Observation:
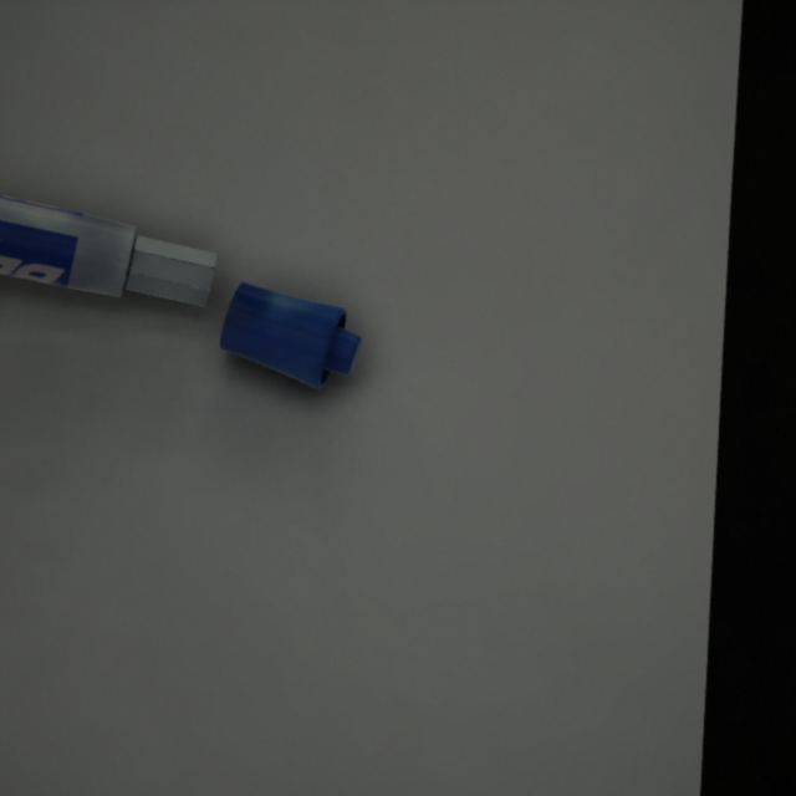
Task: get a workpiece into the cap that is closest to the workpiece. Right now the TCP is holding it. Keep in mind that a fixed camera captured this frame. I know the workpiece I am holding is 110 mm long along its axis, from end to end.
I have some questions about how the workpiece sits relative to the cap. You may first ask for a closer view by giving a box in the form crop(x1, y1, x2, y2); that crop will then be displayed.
crop(50, 150, 320, 420)
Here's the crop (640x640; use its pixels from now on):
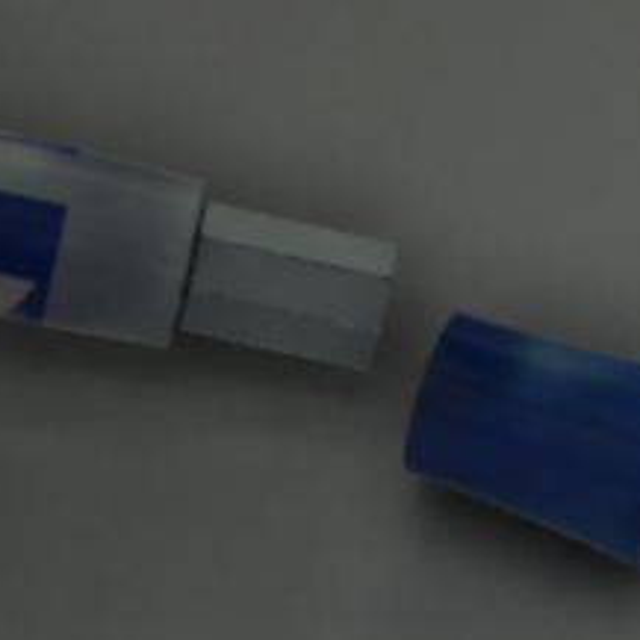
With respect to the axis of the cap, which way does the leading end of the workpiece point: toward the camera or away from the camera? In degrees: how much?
Away, 14°
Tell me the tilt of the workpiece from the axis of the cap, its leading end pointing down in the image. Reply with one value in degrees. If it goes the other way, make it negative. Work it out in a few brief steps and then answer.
Leading end at (381, 306)
30 mm back along its center line: (66, 238)
If it were straight, that would be at (83, 209)
The difference has a component of 32.9 px down in the image
At about 10.65 px/mm, that's 32.9 / 10.65 = 3.1 mm
Its back end leans asin(3.1 / 30) = 6° that way, so its leading end points up in the image
Final answer: -6
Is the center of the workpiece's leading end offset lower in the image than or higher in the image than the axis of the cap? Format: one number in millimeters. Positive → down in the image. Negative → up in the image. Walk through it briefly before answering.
Leading end at (381, 306), cap at (433, 392)
Gap along the axis ≈ 7.6 mm
Pushed straight in, it lands at (456, 331)
Its miss has a component of 64.7 px up in the image
Scale that way ≈ 10.67 px/mm
Offset = 64.7 / 10.67 = 6.1 mm
Final answer: -6.1
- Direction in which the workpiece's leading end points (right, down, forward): [0.97, 0.21, 0.14]
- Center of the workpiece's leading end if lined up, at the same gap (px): (357, 367)
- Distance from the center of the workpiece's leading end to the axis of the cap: 6.4 mm
